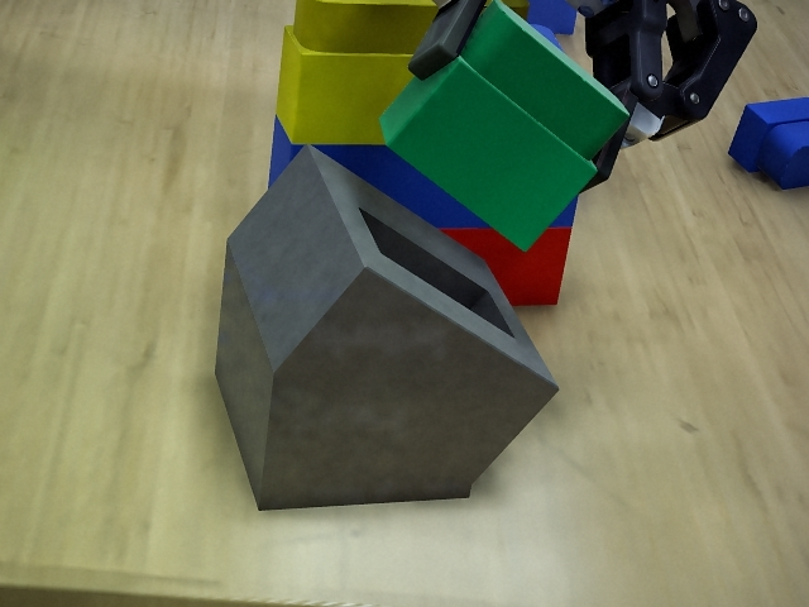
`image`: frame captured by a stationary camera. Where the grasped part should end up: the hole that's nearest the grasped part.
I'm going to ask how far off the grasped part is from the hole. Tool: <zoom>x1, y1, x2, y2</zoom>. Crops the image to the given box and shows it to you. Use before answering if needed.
<zoom>240, 0, 730, 490</zoom>
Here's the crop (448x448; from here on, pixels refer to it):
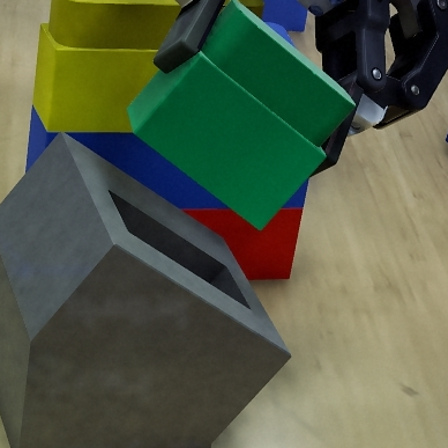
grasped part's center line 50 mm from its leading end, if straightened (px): (279, 69)
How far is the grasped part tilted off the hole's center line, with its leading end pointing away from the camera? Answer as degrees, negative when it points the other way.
-1
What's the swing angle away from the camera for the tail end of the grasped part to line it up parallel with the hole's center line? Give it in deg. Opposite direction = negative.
-1
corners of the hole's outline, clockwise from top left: (107, 188), (226, 266), (251, 310), (128, 231)
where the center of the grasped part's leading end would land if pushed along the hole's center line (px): (147, 222)
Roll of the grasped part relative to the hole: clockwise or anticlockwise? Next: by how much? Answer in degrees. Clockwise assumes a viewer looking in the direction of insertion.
clockwise, 13 degrees
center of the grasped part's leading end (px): (193, 169)
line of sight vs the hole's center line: 76 degrees
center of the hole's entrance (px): (179, 250)
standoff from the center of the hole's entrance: 27.0 mm
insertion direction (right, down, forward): [-0.64, 0.73, 0.26]
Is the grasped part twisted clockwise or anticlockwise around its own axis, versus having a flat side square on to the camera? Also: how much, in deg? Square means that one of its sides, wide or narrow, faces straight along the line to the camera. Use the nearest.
anticlockwise, 18 degrees
